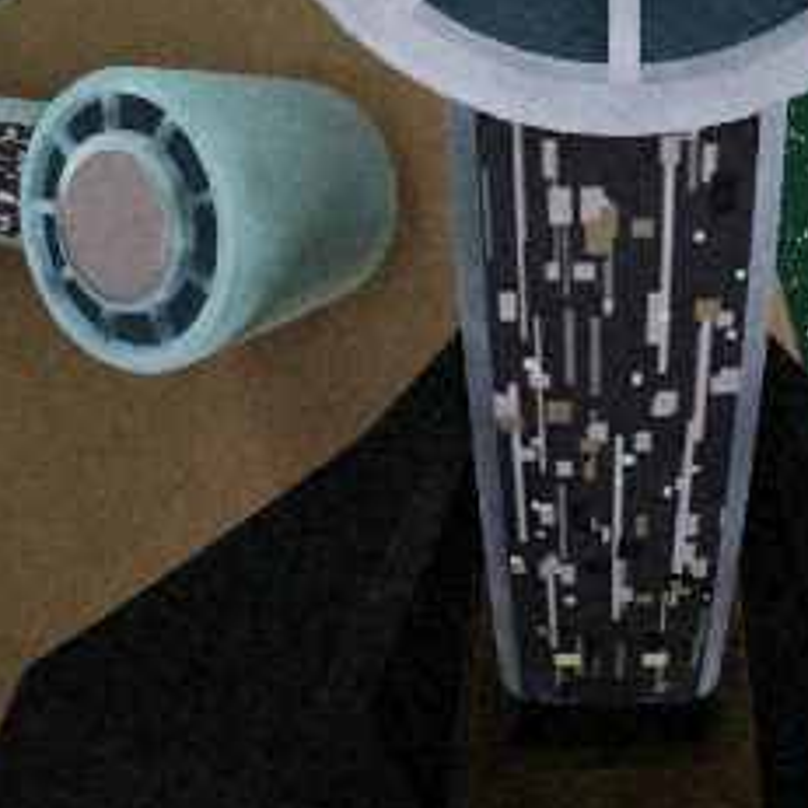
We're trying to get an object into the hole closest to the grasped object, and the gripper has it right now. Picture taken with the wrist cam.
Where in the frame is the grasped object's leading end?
(609, 624)
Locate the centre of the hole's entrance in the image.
(611, 659)
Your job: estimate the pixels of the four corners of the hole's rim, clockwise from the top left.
(511, 581), (706, 577), (728, 741), (497, 746)
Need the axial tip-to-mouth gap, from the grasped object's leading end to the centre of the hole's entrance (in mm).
11
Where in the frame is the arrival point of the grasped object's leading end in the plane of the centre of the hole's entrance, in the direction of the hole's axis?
(609, 659)
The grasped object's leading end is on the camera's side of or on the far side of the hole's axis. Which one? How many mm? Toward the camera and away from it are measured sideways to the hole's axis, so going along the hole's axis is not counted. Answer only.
0 mm
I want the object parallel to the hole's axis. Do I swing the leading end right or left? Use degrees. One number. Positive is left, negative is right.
-1
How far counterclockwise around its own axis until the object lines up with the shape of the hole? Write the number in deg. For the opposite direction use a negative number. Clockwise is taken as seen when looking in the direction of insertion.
+1
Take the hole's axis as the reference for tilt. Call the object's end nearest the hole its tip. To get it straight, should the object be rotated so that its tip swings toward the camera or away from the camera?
Away from the camera
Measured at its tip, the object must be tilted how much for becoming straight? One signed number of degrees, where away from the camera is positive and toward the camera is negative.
+3°
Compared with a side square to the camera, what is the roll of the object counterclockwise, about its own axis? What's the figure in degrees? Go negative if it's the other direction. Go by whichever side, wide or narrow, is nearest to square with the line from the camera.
+1
